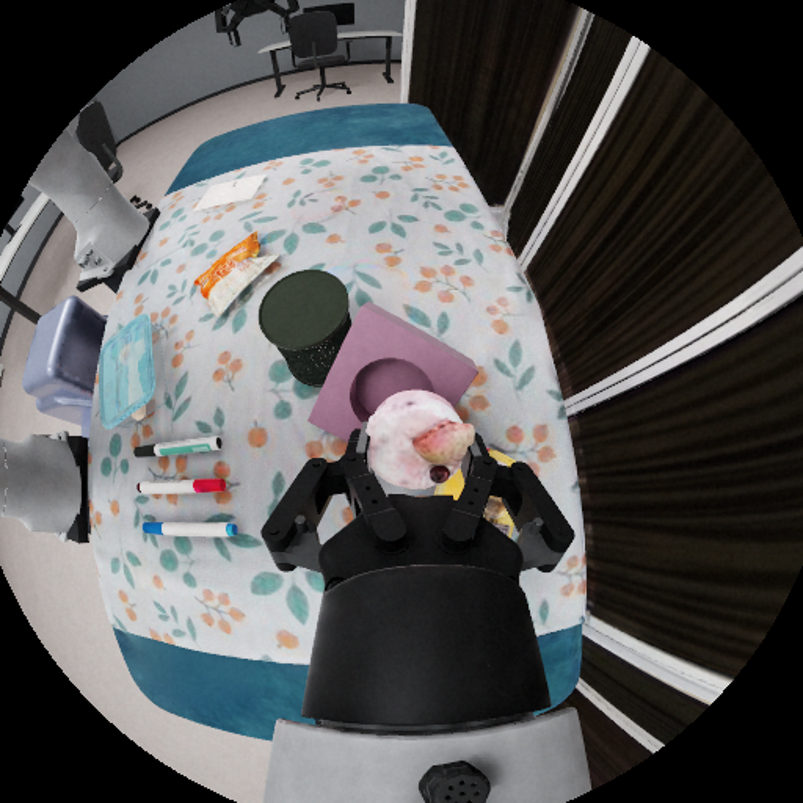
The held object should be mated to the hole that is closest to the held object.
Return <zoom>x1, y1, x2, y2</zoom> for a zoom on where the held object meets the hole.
<zoom>320, 280, 550, 510</zoom>
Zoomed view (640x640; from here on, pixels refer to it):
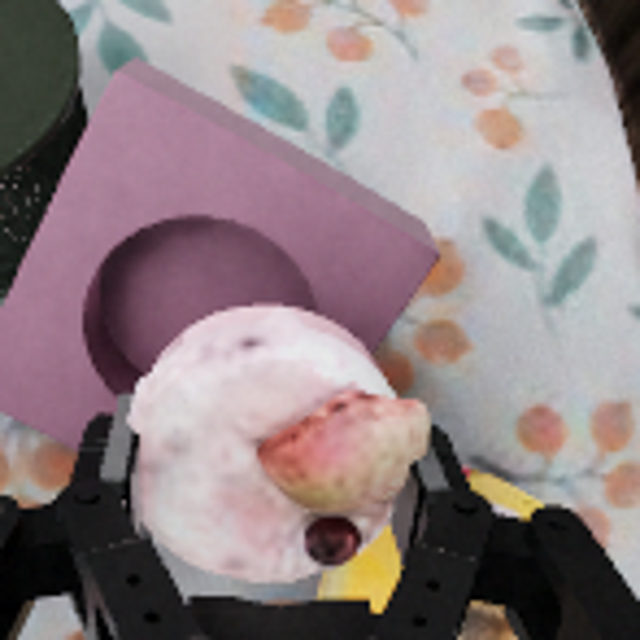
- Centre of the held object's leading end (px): (266, 413)
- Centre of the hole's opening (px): (199, 331)
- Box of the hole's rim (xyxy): [83, 215, 319, 433]
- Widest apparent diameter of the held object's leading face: 242 px
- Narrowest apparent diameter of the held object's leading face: 204 px
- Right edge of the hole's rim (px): (318, 346)
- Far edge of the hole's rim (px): (189, 432)
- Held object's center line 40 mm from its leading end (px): (264, 516)
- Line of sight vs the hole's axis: 25.6 deg
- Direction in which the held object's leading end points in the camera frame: [0.05, -0.47, 0.88]
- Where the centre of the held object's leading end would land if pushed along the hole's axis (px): (268, 351)
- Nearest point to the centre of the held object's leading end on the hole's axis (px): (186, 391)
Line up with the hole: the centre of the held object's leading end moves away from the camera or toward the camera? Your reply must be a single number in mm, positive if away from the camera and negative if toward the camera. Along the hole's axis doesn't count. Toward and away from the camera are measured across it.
-3.6
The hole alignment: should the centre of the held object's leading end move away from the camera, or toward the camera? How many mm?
Toward, 3.6 mm
